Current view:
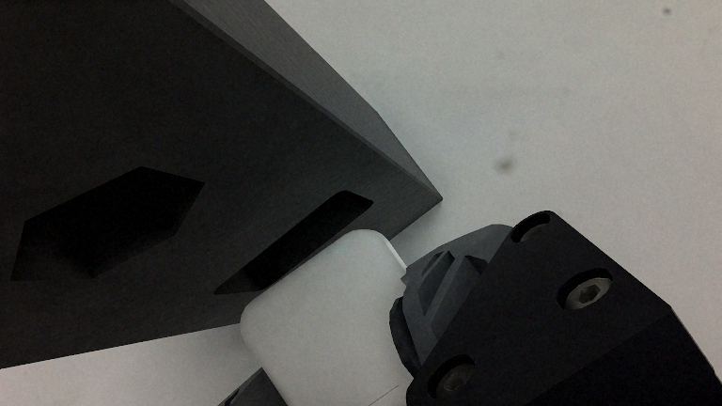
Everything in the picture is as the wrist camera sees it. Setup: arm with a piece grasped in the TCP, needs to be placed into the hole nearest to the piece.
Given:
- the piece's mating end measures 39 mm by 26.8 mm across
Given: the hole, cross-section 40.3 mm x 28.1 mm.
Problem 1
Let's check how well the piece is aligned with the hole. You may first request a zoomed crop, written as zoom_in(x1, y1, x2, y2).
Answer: zoom_in(140, 46, 500, 406)
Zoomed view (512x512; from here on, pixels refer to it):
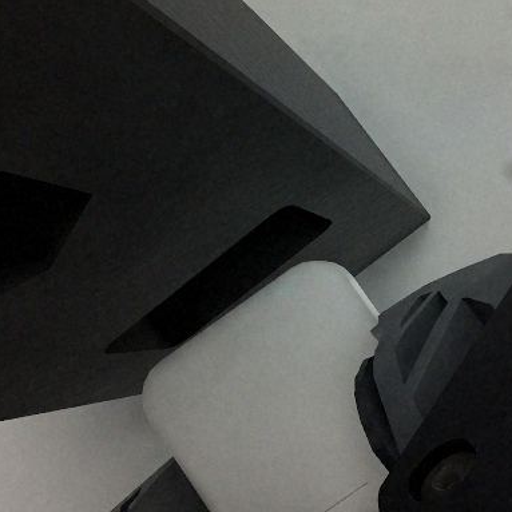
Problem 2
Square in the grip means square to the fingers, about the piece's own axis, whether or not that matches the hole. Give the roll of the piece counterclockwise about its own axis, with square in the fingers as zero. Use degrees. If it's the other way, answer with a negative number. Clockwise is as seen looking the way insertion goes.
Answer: -7
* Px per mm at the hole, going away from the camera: 1.5
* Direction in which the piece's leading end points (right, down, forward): [-0.57, -0.81, 0.09]
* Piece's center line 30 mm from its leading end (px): [336, 457]
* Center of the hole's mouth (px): [224, 283]
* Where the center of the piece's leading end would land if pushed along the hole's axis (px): [220, 286]
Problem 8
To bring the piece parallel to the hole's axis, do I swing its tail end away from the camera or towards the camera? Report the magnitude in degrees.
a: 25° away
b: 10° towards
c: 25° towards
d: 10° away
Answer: b
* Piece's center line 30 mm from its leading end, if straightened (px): [334, 461]
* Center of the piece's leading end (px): [236, 311]
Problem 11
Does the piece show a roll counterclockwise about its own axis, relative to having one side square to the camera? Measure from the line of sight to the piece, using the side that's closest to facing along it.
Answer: Yes
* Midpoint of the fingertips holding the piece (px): [317, 410]
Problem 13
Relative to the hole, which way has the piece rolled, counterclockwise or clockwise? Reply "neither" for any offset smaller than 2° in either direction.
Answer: Clockwise
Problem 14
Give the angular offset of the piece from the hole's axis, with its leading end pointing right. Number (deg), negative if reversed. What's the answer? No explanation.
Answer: -1
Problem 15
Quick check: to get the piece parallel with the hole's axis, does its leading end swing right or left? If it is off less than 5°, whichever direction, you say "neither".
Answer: neither
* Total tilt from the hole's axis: 10°
